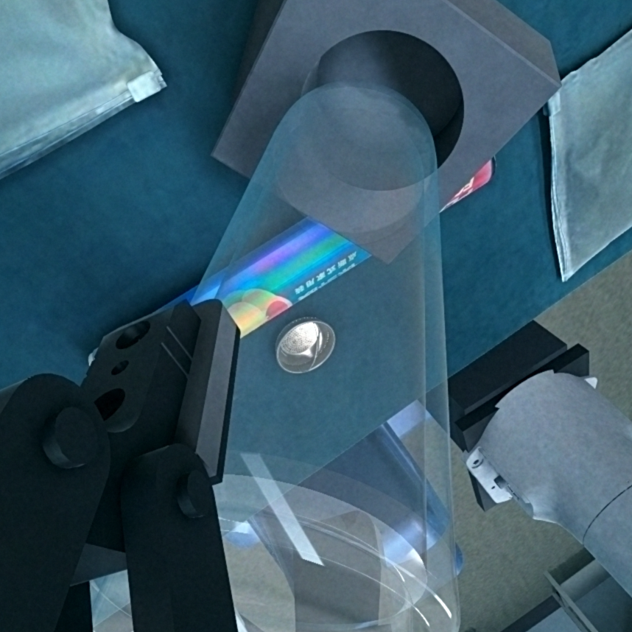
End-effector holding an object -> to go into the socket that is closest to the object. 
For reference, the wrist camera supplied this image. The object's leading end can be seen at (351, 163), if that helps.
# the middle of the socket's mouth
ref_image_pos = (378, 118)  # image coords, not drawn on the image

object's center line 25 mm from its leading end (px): (345, 193)
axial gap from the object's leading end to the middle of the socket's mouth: 26 mm
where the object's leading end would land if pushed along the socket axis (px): (361, 134)
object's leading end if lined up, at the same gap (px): (370, 147)
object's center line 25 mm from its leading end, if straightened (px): (340, 195)
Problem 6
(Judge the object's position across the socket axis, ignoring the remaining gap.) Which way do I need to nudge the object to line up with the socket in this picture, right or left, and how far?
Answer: Right, 5 mm
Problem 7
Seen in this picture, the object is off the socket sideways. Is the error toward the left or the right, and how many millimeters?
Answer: Toward the left, 5 mm
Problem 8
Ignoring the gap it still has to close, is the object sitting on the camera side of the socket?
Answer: No
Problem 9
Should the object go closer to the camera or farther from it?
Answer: Closer
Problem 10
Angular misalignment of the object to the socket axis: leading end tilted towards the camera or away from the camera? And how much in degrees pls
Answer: 4° away
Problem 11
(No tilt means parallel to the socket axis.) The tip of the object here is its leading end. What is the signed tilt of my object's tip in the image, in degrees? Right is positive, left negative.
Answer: -3°
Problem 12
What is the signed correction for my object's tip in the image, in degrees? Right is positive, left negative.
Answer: 3°
